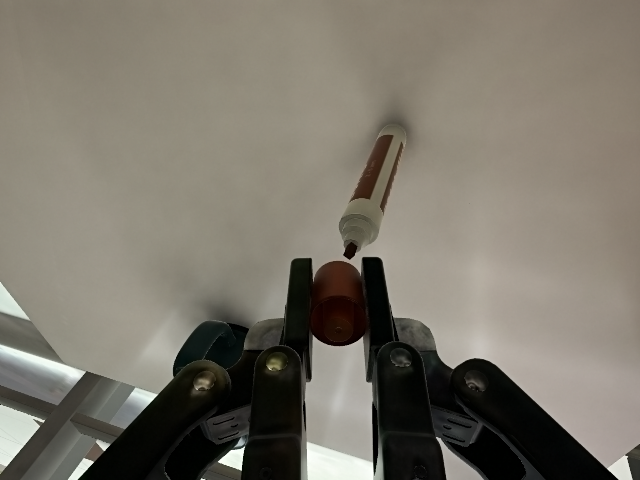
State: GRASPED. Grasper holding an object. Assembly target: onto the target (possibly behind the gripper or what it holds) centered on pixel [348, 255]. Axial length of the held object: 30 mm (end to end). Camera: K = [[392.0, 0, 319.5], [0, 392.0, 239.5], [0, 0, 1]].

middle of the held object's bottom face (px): (337, 281)
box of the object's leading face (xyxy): [313, 260, 361, 302]
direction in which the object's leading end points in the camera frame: [0.03, -0.40, 0.92]
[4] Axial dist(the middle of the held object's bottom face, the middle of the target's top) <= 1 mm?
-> no
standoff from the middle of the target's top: 15 mm
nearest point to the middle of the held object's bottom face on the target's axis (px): (338, 282)
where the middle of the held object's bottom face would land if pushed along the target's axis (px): (347, 255)
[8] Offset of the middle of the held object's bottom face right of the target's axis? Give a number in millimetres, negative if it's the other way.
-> 0
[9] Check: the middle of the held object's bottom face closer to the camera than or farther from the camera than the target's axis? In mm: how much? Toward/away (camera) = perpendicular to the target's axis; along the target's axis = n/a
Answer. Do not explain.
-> 0 mm
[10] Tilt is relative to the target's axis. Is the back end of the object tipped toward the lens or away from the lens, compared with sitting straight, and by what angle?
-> Toward the lens, 21°
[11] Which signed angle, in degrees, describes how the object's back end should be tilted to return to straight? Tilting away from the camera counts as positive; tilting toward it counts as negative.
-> +21°
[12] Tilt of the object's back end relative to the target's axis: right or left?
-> right
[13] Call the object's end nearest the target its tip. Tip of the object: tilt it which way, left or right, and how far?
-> 10° to the right
